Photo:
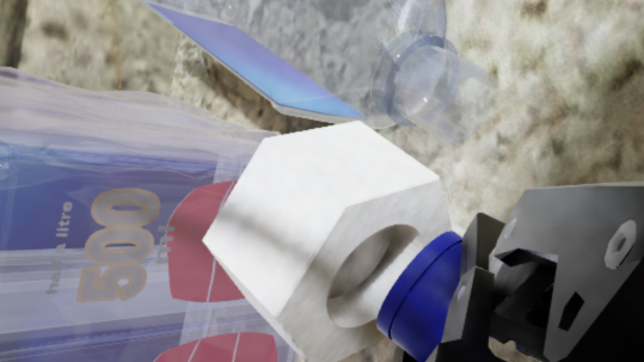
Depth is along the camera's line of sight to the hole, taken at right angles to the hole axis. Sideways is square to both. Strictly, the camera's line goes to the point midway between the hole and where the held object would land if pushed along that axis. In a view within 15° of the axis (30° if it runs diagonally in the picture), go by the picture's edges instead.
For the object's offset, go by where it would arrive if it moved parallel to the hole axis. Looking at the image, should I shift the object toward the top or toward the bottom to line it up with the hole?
Shift it toward the bottom of the image.

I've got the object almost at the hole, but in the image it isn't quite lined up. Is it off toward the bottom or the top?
top

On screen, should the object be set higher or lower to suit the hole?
lower

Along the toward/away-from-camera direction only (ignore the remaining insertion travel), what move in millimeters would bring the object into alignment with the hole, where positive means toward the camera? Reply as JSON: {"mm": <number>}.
{"mm": -4}

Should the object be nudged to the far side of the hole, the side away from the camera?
Yes

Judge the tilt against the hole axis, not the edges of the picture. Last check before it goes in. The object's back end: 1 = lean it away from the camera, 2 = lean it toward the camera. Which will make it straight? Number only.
2

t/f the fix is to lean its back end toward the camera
true
